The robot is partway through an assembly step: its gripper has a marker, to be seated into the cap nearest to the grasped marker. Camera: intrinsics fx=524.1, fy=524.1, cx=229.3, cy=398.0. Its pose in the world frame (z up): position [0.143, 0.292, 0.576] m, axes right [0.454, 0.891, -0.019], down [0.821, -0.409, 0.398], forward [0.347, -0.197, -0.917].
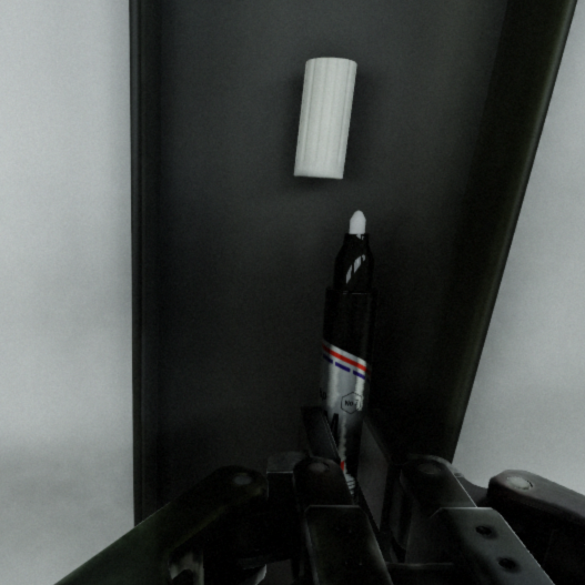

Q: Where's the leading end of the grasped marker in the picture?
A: (358, 210)
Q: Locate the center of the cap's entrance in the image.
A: (317, 177)
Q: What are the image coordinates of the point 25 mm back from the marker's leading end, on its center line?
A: (351, 301)
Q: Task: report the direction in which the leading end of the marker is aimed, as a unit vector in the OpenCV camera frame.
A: [0.00, -0.93, -0.36]
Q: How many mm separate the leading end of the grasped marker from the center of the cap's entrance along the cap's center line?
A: 7.4 mm
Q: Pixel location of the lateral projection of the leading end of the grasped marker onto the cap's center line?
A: (314, 205)
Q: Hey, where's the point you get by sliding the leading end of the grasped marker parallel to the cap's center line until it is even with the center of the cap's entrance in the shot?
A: (363, 180)
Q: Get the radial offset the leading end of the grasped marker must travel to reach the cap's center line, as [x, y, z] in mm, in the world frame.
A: [-5.5, -9.4, -8.6]
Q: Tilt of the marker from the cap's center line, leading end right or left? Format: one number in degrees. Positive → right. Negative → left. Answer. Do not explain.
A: -4
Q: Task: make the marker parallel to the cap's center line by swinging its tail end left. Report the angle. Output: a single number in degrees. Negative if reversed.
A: 4
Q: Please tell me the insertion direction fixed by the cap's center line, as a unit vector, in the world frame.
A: [-0.86, 0.51, 0.00]
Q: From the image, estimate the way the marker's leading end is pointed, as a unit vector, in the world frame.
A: [-0.89, 0.45, -0.04]
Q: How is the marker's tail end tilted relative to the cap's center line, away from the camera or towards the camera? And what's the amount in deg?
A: 2° towards
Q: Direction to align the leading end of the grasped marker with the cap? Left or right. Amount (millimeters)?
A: 12.2 mm left
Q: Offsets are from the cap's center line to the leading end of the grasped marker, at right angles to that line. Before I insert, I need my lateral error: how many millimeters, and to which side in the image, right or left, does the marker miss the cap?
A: 12.2 mm, right
